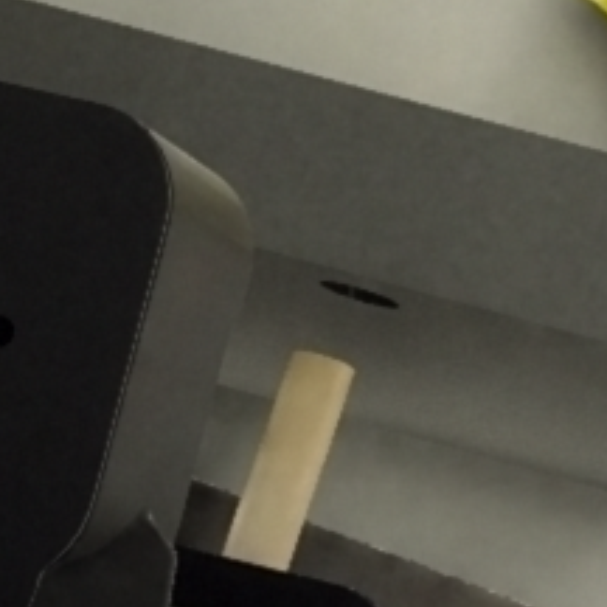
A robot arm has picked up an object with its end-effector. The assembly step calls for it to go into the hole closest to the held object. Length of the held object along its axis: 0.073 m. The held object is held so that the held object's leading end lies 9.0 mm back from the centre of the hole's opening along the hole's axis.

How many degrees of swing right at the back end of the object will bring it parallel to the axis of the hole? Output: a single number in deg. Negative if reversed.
1

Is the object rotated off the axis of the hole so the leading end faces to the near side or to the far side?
far side

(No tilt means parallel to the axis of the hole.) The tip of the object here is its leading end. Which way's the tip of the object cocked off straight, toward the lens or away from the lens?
Away

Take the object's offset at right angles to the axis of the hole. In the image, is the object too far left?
Yes

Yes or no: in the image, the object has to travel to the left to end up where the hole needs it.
No

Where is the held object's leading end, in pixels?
x=323, y=362

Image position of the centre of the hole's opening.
x=359, y=294

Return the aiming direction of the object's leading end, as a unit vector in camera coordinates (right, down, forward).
[0.29, -0.88, 0.37]

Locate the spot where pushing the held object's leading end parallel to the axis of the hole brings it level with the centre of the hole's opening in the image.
x=344, y=296

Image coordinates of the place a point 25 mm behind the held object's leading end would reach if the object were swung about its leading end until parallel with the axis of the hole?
x=264, y=547
